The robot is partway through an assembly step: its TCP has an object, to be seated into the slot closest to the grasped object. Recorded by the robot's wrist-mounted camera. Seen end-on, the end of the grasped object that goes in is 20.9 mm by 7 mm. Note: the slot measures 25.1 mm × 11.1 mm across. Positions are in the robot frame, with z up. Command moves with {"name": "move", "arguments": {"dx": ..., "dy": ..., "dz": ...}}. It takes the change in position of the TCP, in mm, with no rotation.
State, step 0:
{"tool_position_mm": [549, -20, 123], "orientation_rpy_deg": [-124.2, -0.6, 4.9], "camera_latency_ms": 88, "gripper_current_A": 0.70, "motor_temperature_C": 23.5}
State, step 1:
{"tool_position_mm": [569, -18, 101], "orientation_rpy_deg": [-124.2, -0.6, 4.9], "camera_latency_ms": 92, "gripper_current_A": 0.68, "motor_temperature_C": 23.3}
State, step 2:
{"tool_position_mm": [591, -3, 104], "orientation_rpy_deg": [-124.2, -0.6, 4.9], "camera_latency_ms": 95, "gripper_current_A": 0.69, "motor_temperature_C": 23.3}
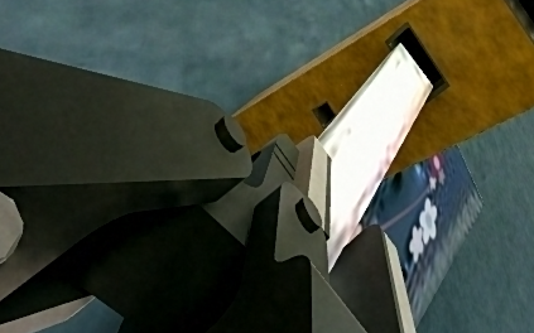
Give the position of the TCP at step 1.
[569, -18, 101]

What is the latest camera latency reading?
95 ms
